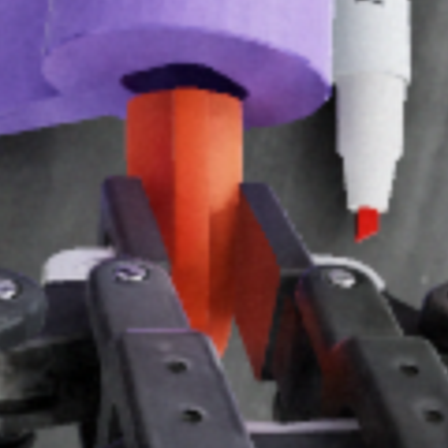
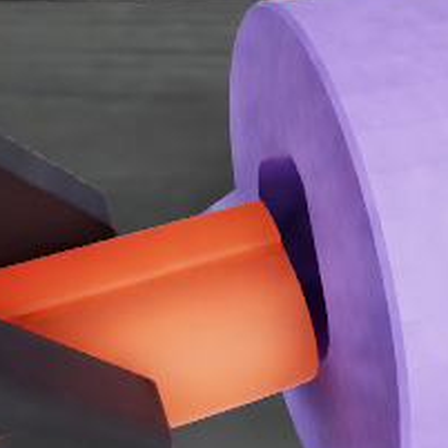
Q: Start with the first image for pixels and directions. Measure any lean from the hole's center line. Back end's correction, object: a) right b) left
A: b
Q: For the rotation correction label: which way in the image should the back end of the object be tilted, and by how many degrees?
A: Left, 6°
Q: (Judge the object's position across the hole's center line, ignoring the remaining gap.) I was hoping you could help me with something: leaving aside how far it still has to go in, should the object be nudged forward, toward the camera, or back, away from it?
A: forward
